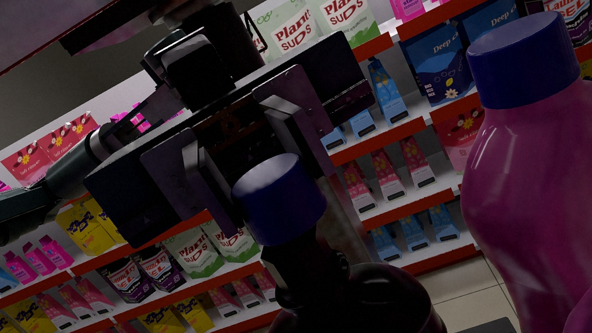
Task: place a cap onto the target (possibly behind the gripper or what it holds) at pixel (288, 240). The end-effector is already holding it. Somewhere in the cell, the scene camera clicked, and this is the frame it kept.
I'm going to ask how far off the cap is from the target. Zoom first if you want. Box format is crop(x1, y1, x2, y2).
crop(240, 140, 380, 280)
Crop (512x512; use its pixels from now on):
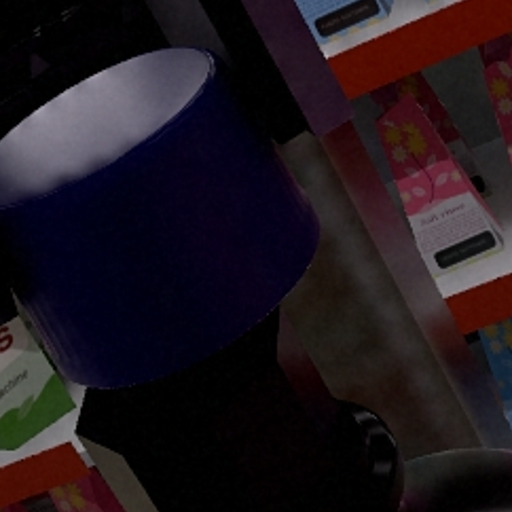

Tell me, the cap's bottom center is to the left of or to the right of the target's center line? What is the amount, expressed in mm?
Right, 5 mm

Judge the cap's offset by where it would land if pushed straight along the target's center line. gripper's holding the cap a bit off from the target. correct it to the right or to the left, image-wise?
to the left

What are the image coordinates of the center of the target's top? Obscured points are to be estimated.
(177, 369)

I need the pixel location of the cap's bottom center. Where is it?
(186, 286)

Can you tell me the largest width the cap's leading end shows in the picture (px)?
302 px

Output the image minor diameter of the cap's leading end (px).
131 px

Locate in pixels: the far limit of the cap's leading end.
(153, 236)

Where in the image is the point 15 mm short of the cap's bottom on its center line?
(109, 159)

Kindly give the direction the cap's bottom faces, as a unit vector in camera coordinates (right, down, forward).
[0.46, 0.82, 0.34]

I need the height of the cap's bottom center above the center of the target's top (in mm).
7 mm

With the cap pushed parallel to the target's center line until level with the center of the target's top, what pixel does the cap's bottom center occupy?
(220, 344)
